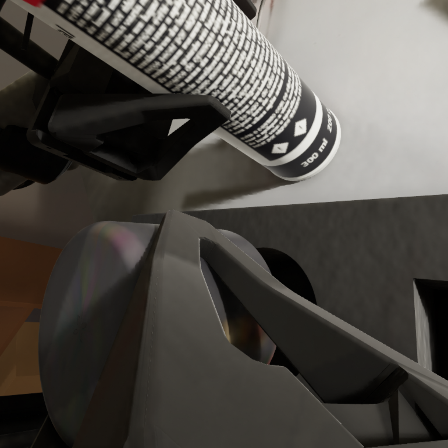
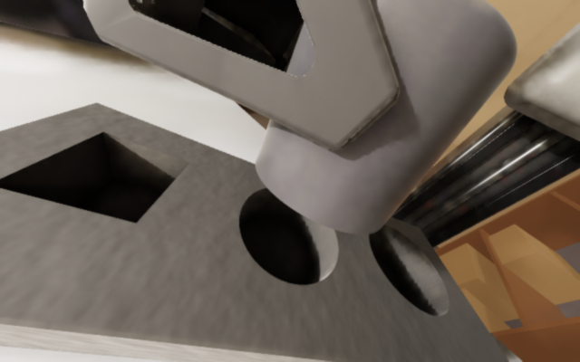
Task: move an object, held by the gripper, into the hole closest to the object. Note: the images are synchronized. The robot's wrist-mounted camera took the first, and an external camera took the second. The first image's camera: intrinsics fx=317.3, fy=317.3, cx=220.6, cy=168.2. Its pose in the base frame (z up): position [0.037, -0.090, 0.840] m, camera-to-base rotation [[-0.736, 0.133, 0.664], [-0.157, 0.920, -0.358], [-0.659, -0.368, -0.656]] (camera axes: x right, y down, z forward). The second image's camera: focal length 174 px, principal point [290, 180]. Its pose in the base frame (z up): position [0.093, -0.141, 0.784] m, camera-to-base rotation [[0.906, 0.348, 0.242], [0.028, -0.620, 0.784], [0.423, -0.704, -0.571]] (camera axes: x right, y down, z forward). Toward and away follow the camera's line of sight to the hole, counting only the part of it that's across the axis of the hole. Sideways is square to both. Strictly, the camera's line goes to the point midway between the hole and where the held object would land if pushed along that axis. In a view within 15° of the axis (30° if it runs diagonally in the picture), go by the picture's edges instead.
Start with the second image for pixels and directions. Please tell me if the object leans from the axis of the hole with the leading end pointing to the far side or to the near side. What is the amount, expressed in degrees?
8° to the near side
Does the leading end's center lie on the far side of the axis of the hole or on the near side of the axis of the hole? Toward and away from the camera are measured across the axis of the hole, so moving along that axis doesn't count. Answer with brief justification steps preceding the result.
The second image: leading end at [319, 182], hole at [292, 226]
The first image: leading end at [214, 304], hole at [258, 311]
Let g be the gap along the axis, d the offset away from the second image's camera, and s the offset to the right in the second image
s ≈ -2.2 mm
In the second image it looks 20.3 mm out along the axis: 0.69 g + 0.72 d + 0.01 s = 20.3
In the first image it looks -0.6 mm across the axis (down is positive): 0.85 d - 0.52 s = -0.6
Solving: g = 31.6 mm, d = -2.1 mm
Answer: Near side
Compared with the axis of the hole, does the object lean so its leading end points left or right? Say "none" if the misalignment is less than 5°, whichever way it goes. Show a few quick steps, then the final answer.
Leading end at [319, 182]
50 mm back along its center line: [398, 38]
If it were straight, that would be at [427, 39]
The difference has a component of 25.1 px left
At about 3.85 px/mm, that's 25.1 / 3.85 = 6.5 mm
Its tail end leans asin(6.5 / 50) = 7° that way, so its leading end points right
Answer: Right
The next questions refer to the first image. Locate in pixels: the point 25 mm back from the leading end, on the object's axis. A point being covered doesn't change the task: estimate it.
[160, 314]
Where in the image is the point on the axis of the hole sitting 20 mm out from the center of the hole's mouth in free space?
[228, 307]
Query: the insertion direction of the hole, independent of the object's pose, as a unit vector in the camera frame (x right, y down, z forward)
[0.66, 0.37, 0.66]
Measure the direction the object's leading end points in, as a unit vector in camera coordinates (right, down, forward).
[0.64, 0.20, 0.74]
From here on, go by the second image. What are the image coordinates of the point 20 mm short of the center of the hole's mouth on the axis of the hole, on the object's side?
[311, 201]
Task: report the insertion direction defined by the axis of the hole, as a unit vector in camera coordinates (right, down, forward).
[-0.42, 0.70, 0.57]
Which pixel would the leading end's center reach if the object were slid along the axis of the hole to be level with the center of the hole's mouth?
[287, 225]
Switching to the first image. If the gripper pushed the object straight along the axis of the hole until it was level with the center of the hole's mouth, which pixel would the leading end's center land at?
[264, 310]
